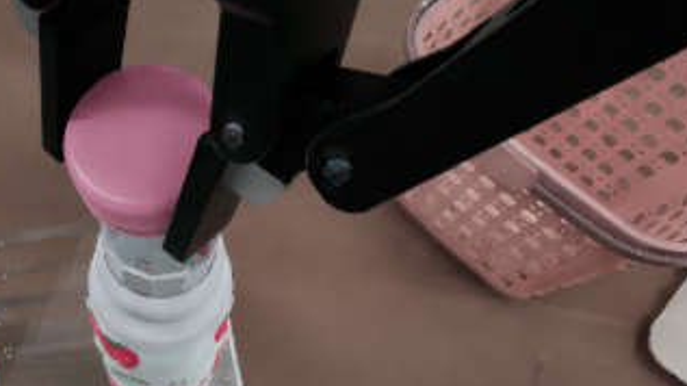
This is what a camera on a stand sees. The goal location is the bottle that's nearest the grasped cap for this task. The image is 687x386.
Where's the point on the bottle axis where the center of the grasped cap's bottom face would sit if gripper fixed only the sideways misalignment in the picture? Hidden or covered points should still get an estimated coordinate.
(159, 204)
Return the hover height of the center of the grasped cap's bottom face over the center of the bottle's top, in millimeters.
11 mm
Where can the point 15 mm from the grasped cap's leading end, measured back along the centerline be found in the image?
(142, 137)
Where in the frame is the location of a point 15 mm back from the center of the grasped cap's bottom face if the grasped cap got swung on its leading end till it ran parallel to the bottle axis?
(149, 129)
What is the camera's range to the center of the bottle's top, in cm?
14.4 cm
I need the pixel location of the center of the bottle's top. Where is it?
(159, 224)
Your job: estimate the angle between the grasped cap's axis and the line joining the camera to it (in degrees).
27°
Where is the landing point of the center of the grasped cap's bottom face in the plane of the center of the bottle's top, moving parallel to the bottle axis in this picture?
(151, 188)
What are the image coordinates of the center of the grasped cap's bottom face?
(150, 166)
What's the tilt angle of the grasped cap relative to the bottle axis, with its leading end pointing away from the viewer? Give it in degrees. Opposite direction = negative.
+8
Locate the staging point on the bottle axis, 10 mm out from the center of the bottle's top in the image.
(159, 206)
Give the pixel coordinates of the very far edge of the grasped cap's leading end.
(148, 98)
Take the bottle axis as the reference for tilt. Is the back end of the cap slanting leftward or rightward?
It slants leftward.
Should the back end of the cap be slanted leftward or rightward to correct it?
It should be slanted rightward.
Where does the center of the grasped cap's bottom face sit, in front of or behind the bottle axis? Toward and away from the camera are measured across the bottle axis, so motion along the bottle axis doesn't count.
behind
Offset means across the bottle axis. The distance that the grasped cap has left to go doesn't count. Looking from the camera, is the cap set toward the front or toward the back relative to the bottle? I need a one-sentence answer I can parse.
It is set toward the back.
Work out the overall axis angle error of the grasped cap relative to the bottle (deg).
10°
